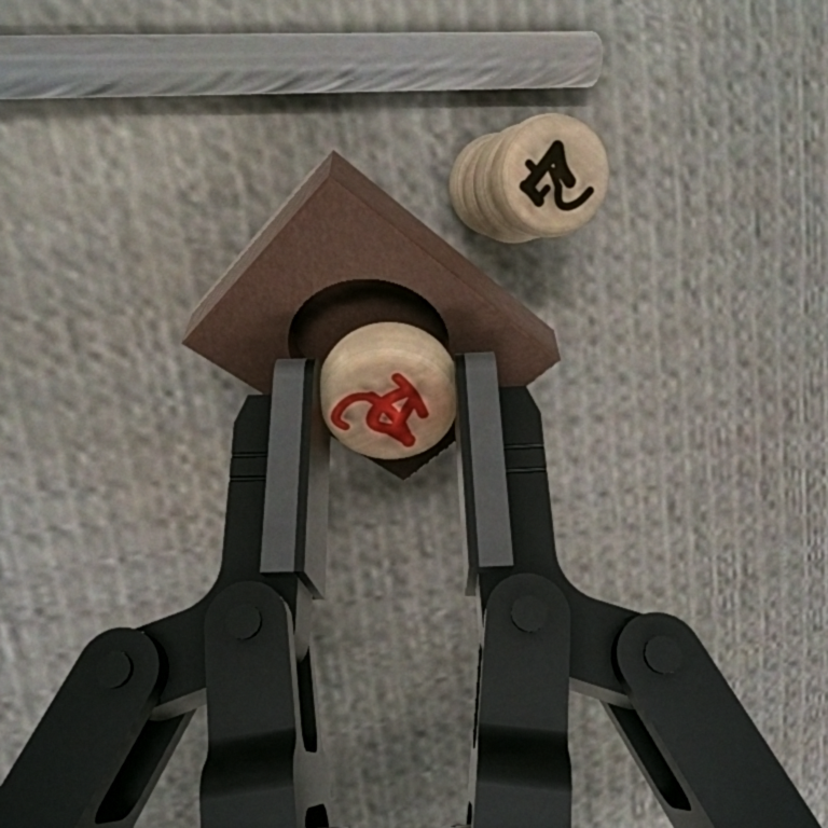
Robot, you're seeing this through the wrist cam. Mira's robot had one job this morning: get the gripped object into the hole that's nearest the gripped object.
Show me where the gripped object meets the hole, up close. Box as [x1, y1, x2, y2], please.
[80, 130, 500, 550]
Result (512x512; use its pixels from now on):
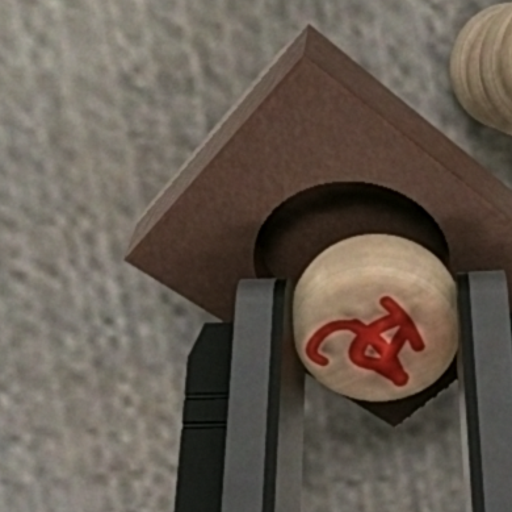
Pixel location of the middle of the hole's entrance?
(352, 265)
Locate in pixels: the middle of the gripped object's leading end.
(377, 297)
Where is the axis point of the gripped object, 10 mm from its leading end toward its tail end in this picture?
(376, 337)
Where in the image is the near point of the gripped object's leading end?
(382, 229)
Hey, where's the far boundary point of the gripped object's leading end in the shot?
(373, 360)
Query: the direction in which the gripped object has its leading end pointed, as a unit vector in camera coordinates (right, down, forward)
[0.00, -0.60, 0.80]
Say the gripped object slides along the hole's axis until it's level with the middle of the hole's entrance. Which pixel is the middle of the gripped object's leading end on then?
(378, 274)
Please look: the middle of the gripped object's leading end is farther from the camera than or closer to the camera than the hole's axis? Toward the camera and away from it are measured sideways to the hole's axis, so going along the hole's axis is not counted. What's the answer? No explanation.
Farther
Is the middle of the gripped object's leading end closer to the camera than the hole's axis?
No
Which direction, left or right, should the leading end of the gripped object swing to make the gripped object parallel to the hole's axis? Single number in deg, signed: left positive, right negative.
0
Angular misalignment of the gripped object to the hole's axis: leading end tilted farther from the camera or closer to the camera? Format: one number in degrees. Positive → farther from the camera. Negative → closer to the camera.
5
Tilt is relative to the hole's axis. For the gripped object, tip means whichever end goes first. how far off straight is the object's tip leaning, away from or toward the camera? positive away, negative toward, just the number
+5°
